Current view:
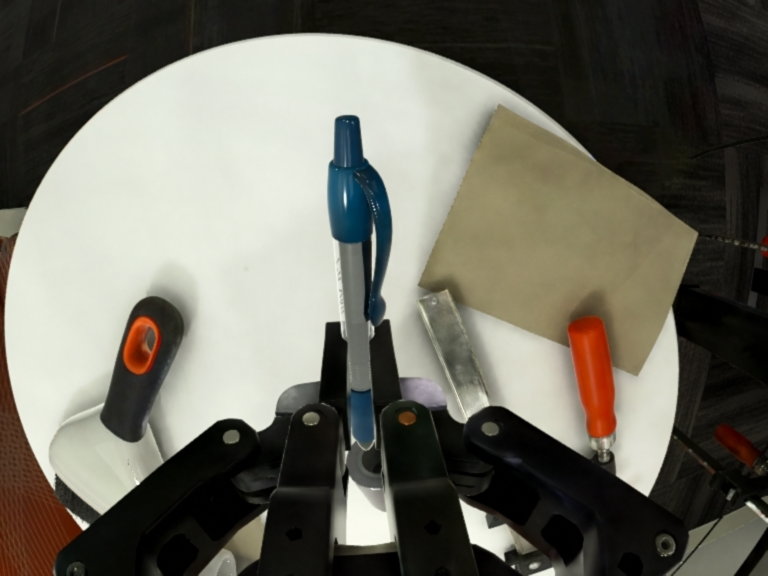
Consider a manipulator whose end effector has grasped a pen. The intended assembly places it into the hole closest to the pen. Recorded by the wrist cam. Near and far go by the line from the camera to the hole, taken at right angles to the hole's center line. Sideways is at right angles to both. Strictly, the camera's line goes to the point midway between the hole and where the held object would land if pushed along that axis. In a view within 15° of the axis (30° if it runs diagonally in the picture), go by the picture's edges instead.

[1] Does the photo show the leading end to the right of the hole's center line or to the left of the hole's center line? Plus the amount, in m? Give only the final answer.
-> 0.0029 m left
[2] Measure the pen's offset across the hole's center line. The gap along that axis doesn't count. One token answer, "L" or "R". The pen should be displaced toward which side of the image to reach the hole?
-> R
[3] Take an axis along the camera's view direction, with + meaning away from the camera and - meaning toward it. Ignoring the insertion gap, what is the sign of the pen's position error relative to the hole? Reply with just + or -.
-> +
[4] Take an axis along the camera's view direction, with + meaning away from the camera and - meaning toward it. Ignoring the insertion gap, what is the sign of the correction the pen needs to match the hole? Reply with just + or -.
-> -
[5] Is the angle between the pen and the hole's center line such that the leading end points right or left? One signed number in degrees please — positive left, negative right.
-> 10.6
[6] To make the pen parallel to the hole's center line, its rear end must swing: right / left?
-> left
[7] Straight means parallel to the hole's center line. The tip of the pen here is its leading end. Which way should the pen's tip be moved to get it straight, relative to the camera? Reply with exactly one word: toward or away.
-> toward
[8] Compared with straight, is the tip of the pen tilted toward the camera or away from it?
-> The tip is tilted 10.0° away from the camera.
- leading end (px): [366, 446]
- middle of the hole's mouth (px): [379, 457]
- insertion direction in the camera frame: [0.23, 0.78, 0.58]
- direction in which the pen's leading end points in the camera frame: [-0.01, 0.76, 0.66]
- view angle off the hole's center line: 31.2°
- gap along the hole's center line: 0.0081 m
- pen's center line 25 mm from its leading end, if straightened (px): [350, 417]
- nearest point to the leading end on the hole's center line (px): [375, 449]
